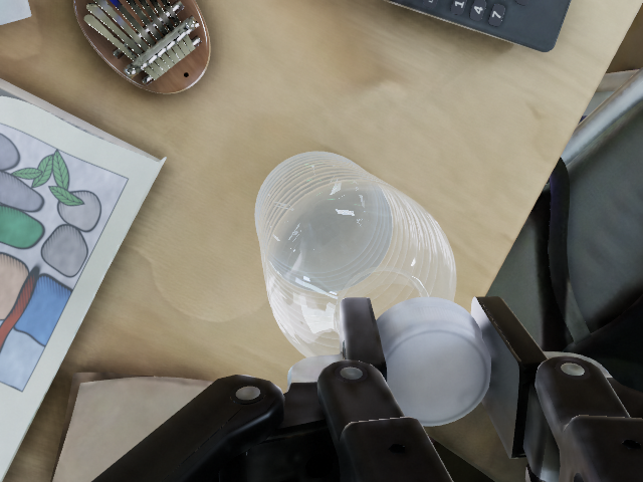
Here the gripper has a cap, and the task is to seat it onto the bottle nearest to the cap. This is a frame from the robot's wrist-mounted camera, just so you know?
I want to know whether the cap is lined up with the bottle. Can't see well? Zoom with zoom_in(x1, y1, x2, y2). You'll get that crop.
zoom_in(250, 220, 500, 470)
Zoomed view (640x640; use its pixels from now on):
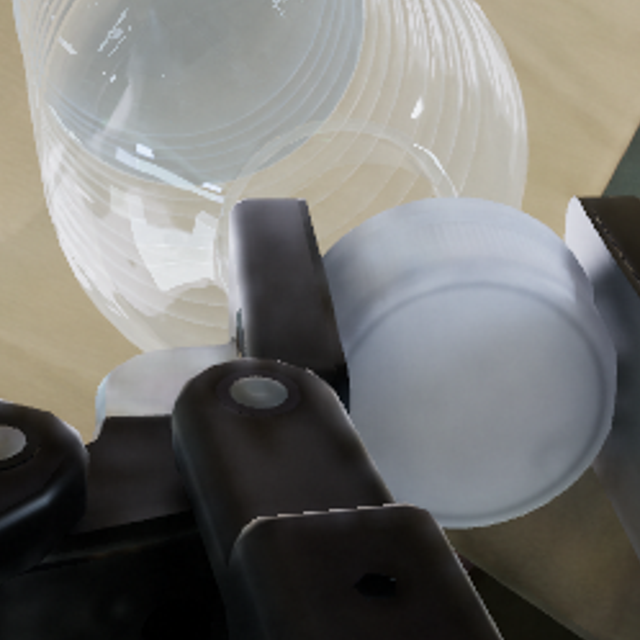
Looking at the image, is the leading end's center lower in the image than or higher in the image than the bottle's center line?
Higher
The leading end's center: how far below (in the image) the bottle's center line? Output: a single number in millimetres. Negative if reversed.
-0.7
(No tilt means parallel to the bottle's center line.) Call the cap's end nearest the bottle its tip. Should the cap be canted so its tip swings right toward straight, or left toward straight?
Left
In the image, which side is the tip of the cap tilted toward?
Right
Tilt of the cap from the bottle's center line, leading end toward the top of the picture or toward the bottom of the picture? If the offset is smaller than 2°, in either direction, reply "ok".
Up
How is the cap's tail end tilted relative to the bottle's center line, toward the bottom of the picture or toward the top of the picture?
Down
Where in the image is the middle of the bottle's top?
(342, 244)
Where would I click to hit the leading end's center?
(442, 334)
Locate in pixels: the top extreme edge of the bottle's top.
(345, 119)
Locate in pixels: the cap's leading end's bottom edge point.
(434, 465)
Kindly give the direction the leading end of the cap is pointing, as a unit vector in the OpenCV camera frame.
[-0.03, -0.36, 0.93]
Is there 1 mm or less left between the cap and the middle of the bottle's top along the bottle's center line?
No
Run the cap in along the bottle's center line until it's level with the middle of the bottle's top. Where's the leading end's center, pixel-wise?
(372, 237)
